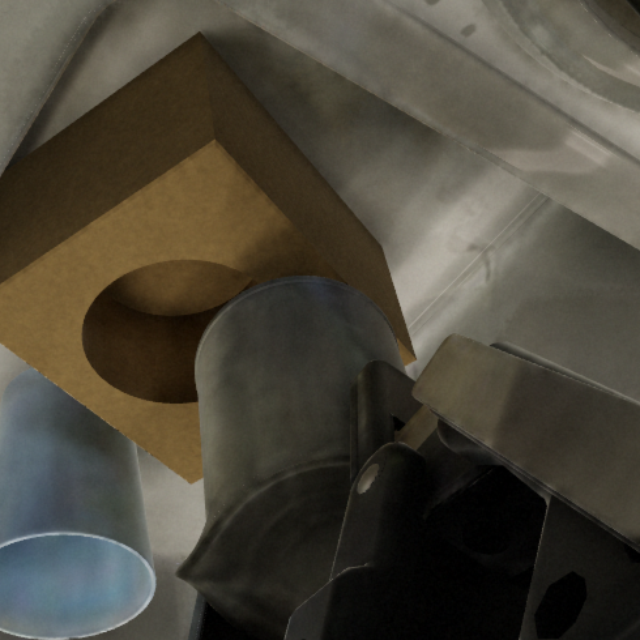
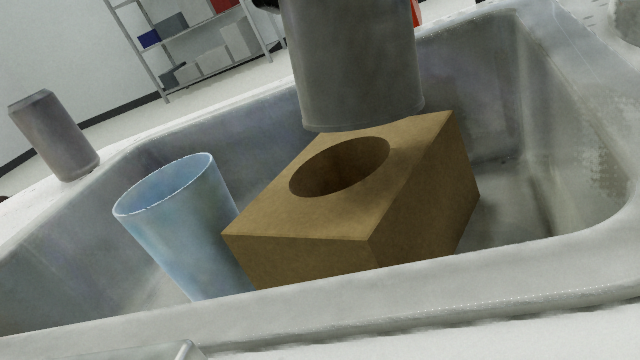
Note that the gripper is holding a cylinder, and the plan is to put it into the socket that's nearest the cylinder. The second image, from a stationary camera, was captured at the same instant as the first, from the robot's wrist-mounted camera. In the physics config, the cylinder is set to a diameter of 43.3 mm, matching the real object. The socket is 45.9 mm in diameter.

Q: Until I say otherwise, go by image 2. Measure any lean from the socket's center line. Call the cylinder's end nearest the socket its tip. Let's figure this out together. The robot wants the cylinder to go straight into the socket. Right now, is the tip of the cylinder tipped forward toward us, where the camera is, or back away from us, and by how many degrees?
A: Forward toward us, 5 degrees.

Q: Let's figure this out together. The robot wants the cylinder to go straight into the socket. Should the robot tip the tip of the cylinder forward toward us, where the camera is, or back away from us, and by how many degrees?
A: Back away from us, 5 degrees.

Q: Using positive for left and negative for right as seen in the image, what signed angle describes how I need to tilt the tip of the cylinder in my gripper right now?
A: -13°

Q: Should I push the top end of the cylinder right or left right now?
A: Left

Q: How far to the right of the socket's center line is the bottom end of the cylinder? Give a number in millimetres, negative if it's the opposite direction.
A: 16.5

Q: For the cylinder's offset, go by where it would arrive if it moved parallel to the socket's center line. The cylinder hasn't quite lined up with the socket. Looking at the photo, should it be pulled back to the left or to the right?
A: It should be pulled back to the left.

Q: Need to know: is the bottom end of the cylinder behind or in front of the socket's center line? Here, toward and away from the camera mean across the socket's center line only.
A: in front
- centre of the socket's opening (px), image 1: (182,336)
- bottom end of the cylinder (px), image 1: (297,366)
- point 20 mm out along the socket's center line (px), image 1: (187,399)
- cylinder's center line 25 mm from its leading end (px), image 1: (311,435)
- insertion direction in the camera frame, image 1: [-0.13, -0.68, 0.72]
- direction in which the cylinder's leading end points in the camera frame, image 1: [-0.10, -0.49, 0.86]
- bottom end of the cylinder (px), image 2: (362,113)
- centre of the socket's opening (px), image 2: (338,164)
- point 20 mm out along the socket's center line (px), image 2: (318,123)
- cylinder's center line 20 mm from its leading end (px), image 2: (353,56)
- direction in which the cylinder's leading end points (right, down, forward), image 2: [0.20, 0.92, 0.34]
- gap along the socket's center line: 23.0 mm
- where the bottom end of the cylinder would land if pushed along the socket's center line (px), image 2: (384,167)
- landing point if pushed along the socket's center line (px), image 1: (283,294)

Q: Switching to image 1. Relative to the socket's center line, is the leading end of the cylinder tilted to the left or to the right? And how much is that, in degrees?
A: 1 degree right
